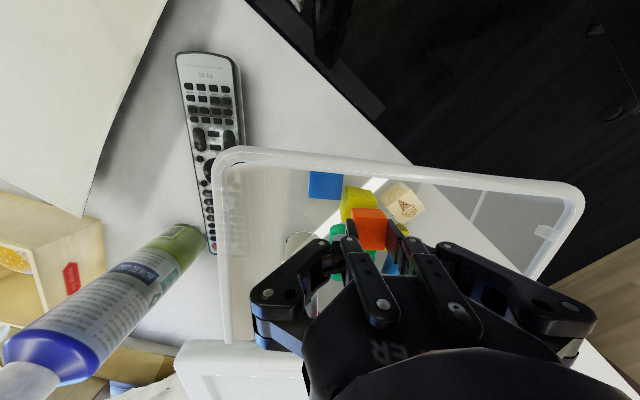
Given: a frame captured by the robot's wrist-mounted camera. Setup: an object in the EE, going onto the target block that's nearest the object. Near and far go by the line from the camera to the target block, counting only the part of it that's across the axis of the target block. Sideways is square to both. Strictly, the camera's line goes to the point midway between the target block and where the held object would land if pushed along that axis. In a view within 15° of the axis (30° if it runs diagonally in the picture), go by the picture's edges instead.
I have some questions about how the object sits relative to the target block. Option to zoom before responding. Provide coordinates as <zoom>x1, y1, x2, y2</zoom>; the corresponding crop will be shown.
<zoom>320, 170, 420, 270</zoom>
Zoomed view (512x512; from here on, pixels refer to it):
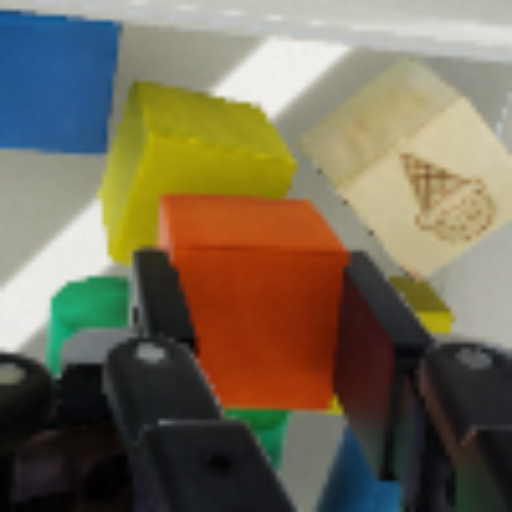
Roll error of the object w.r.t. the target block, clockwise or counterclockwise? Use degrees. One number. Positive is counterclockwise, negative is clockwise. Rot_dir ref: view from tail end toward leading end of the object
11.8
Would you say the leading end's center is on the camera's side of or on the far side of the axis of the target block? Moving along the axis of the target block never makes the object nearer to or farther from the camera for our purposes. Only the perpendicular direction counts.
far side
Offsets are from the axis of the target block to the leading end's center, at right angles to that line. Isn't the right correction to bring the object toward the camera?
Yes
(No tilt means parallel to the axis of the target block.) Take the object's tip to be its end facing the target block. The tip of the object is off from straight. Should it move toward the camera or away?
toward
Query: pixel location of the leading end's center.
[228, 267]
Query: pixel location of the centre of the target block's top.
[203, 214]
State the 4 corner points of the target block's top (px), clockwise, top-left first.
[149, 130], [301, 163], [253, 293], [109, 263]
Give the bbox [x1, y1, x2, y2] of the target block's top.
[109, 130, 301, 293]
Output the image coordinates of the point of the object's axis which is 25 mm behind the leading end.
[255, 323]
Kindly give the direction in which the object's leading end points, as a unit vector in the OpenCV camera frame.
[0.05, -0.27, 0.96]
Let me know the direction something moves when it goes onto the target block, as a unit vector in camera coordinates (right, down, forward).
[0.00, -0.38, 0.93]
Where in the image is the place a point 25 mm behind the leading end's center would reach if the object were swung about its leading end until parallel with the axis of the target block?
[260, 339]
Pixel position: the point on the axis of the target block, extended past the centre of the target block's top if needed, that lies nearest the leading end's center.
[210, 232]
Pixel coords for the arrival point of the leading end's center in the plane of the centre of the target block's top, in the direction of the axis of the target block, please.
[220, 249]
